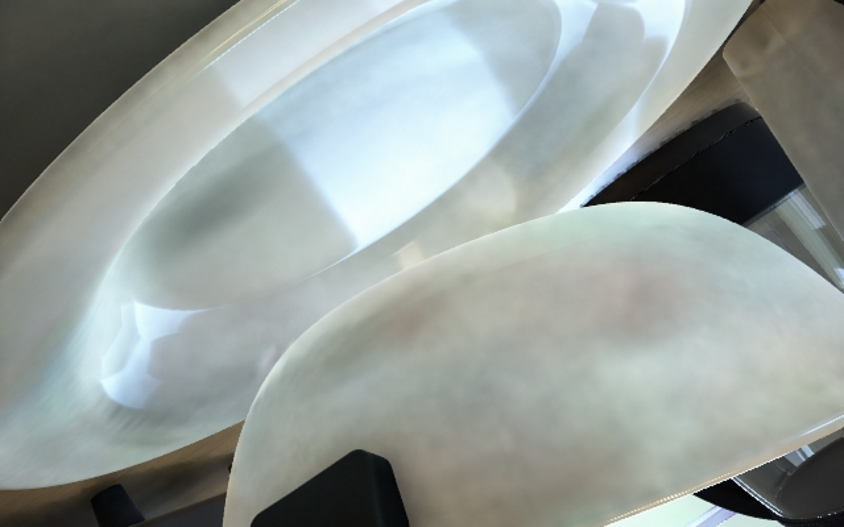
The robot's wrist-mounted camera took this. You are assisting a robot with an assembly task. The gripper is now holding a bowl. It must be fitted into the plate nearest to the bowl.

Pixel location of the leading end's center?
(470, 276)

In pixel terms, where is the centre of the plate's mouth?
(429, 206)

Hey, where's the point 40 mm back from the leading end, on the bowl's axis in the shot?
(542, 457)

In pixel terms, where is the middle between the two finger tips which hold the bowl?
(343, 494)

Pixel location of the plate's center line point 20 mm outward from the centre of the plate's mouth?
(487, 290)

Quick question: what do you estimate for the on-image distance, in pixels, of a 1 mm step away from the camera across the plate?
1.4

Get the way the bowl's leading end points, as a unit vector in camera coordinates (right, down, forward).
[-0.35, -0.91, 0.22]

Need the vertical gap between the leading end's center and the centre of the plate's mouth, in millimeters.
13.4 mm

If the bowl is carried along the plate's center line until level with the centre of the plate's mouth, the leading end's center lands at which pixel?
(436, 226)

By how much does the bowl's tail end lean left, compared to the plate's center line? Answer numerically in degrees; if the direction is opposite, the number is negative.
13

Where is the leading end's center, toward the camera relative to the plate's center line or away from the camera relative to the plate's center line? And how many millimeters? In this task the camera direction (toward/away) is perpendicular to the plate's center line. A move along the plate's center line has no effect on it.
away, 16.8 mm

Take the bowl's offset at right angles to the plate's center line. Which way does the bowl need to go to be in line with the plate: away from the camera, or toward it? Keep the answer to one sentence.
It needs to go toward the camera.
